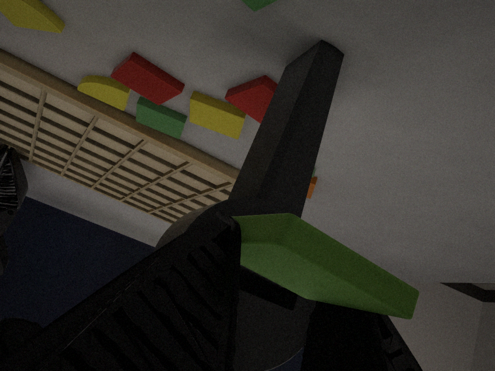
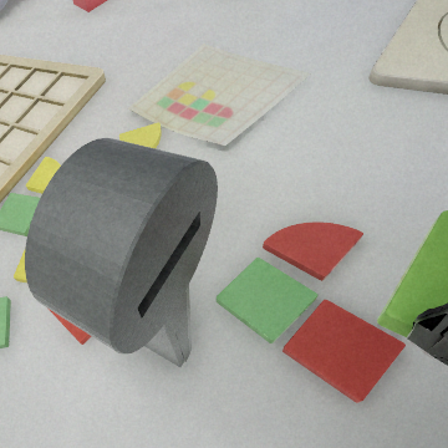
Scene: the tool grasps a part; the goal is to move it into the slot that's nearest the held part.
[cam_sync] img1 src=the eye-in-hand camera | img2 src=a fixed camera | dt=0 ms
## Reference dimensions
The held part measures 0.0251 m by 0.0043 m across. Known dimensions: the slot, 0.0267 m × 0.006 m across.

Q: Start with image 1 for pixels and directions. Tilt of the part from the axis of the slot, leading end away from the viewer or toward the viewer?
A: toward
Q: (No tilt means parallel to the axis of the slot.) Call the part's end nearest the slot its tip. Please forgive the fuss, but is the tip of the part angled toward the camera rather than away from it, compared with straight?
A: Yes
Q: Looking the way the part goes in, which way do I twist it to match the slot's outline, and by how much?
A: Counterclockwise, 3°
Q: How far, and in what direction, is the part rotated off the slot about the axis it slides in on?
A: 3 degrees clockwise
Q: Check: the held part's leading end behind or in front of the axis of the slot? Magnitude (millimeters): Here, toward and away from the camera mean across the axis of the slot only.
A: 16.8 mm in front
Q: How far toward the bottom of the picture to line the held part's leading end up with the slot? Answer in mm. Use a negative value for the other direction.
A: 4.6
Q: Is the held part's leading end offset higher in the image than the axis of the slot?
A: yes
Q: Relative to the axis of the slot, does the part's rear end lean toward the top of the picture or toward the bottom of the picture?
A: down
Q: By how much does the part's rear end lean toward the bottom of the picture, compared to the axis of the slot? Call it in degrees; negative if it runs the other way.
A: 3
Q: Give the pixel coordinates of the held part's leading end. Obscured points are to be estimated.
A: (258, 260)
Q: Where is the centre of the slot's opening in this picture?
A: (254, 282)
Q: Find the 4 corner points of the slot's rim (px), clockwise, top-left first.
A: (213, 252), (299, 289), (293, 311), (204, 275)
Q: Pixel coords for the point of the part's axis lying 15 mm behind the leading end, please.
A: (309, 265)
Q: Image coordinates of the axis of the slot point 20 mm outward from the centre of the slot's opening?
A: (293, 285)
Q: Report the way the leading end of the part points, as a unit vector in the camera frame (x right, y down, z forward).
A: [-0.49, 0.09, 0.87]
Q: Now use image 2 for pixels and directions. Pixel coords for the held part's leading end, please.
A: (410, 264)
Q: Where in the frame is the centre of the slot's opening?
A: (171, 263)
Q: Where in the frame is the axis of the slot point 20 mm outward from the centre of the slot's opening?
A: (268, 305)
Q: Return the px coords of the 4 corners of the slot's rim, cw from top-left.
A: (199, 210), (200, 225), (141, 318), (137, 308)
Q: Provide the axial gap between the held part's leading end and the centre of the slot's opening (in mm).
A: 36.1
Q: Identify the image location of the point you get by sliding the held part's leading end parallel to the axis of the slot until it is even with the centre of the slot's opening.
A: (208, 202)
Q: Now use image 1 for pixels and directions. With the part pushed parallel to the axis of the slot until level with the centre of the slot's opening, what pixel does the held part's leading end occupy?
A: (193, 261)
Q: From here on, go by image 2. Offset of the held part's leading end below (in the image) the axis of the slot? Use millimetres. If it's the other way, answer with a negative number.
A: -15.5
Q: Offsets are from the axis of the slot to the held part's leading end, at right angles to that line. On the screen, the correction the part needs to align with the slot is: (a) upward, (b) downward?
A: (b) downward
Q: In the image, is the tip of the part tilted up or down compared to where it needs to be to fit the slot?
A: up
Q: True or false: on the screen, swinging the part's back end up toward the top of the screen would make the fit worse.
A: False
